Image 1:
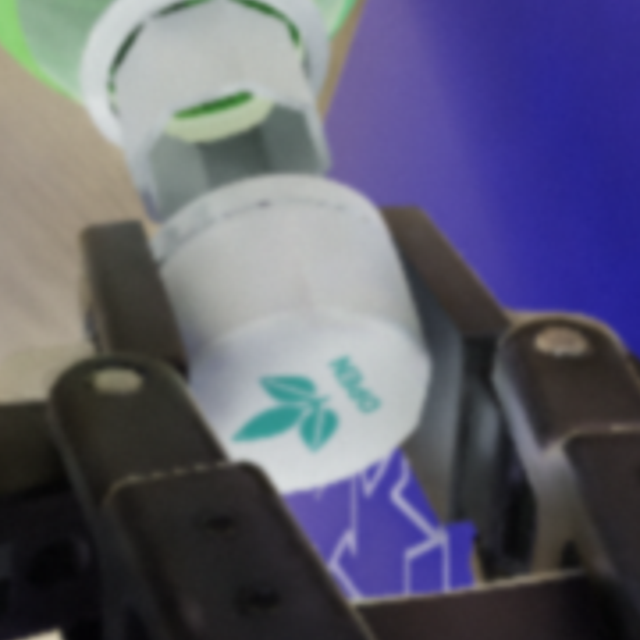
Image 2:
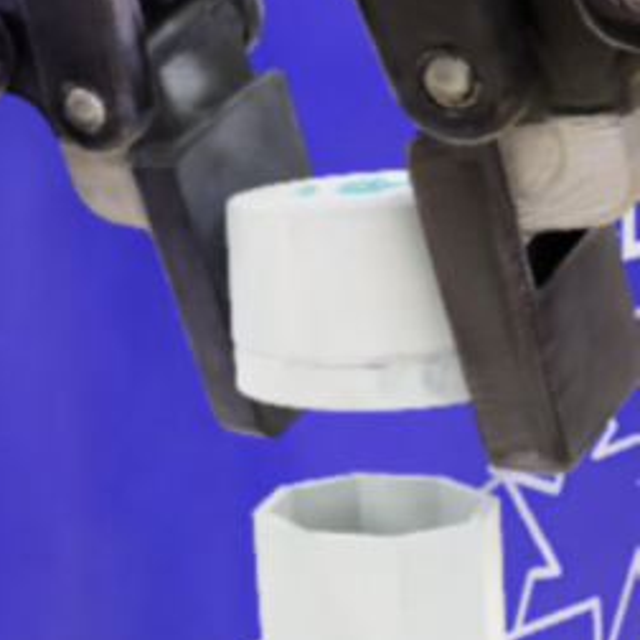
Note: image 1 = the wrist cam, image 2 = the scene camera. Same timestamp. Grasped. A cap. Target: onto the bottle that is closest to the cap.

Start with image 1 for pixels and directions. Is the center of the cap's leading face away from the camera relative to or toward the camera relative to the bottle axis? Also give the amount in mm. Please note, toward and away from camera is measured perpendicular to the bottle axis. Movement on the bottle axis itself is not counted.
Away, 6.1 mm

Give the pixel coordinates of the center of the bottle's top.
(231, 165)

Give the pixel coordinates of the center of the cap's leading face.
(263, 272)

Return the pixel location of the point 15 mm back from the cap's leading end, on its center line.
(288, 370)

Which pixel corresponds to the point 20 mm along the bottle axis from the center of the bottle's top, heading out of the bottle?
(261, 286)

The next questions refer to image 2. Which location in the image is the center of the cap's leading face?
(381, 379)

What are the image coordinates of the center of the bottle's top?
(374, 504)

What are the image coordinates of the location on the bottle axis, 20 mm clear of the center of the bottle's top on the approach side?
(364, 317)

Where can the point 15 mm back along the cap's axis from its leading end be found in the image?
(372, 240)

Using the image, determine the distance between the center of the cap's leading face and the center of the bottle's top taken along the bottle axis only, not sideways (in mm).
12.1 mm

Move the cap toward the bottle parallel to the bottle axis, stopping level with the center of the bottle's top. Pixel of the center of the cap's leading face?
(387, 488)

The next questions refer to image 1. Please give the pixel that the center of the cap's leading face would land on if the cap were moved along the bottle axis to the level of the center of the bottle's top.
(245, 201)

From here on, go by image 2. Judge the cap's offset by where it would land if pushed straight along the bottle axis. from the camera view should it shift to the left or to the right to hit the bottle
to the left

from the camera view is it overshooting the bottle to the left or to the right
to the right
